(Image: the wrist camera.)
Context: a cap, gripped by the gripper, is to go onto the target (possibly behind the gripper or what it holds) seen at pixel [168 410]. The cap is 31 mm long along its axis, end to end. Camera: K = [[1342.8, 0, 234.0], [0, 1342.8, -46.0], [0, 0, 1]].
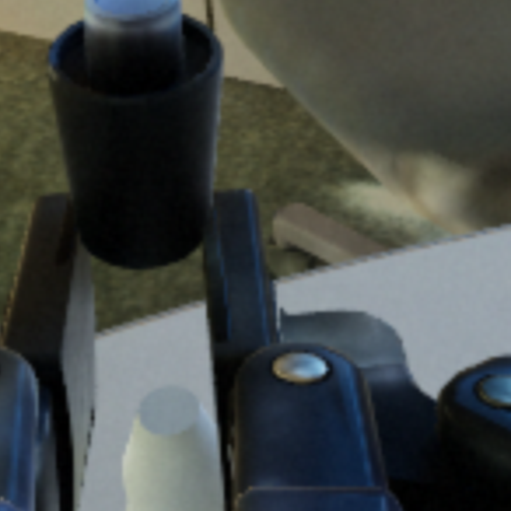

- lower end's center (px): [143, 226]
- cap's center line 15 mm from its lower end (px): [138, 118]
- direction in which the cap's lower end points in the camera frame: [0.01, 0.88, 0.47]
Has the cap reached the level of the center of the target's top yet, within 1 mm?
no
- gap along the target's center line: 32.9 mm
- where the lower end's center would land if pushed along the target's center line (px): [172, 421]
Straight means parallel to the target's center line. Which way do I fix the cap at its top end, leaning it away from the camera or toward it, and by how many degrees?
Toward the camera, 2°
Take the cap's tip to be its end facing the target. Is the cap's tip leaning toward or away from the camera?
It's leaning toward the camera.
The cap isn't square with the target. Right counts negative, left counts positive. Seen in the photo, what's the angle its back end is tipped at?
-4°
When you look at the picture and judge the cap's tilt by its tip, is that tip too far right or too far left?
The tip is too far left.
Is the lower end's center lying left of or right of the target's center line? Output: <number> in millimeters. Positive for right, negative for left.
0.3
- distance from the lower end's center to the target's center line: 1.9 mm
